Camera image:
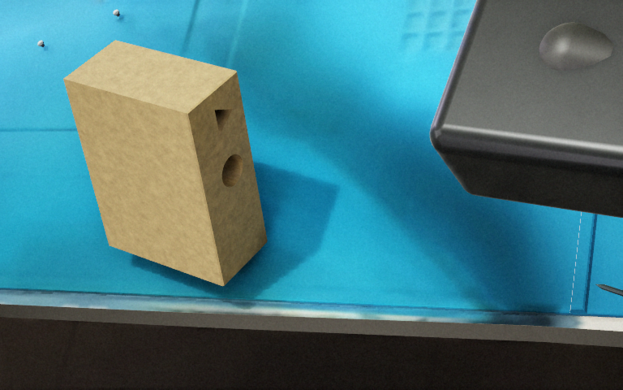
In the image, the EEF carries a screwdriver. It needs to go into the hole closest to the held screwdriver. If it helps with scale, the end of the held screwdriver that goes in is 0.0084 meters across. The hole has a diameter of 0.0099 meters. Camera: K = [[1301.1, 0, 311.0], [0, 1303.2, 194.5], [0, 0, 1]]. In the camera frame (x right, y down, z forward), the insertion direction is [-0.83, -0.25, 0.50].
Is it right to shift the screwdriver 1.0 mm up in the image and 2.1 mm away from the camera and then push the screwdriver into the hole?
Not yet. Swing the screwdriver's tail end 21 degrees towards the camera, pivoting on its leading end. Then make that move, and guide it straight in.
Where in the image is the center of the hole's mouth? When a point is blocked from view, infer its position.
(232, 170)
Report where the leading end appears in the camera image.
(595, 284)
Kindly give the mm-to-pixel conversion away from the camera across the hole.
1.9
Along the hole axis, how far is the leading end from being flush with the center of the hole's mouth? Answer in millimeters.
113.3 mm
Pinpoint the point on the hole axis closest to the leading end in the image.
(599, 281)
